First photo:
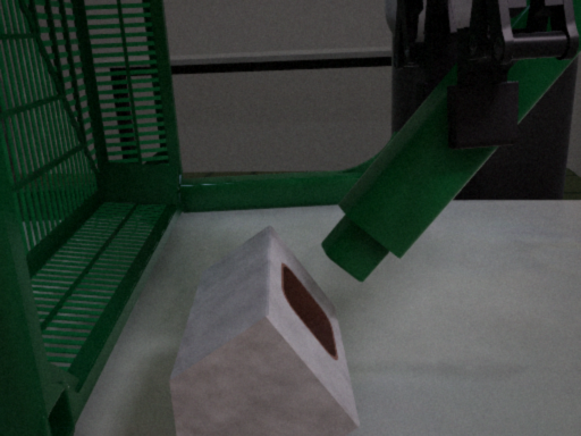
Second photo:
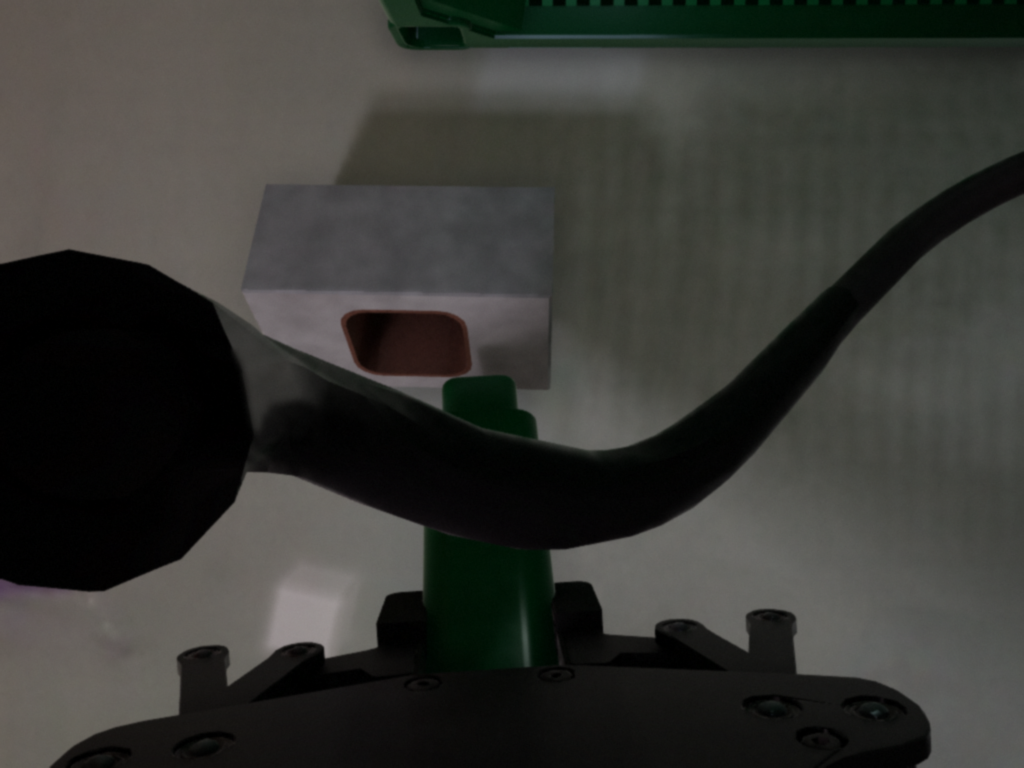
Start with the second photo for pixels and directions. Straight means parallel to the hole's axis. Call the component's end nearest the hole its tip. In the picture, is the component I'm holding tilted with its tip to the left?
Yes

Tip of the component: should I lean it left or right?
Right.

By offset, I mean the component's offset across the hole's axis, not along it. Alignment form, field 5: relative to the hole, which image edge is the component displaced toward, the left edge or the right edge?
Right edge

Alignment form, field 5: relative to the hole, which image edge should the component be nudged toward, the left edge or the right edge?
Left edge

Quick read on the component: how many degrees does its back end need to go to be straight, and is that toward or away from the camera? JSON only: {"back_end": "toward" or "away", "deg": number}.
{"back_end": "away", "deg": 15}

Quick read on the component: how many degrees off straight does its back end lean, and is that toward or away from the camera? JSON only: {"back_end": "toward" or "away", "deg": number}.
{"back_end": "toward", "deg": 15}

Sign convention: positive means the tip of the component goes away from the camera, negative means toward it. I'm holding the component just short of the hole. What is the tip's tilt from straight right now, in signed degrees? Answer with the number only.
15
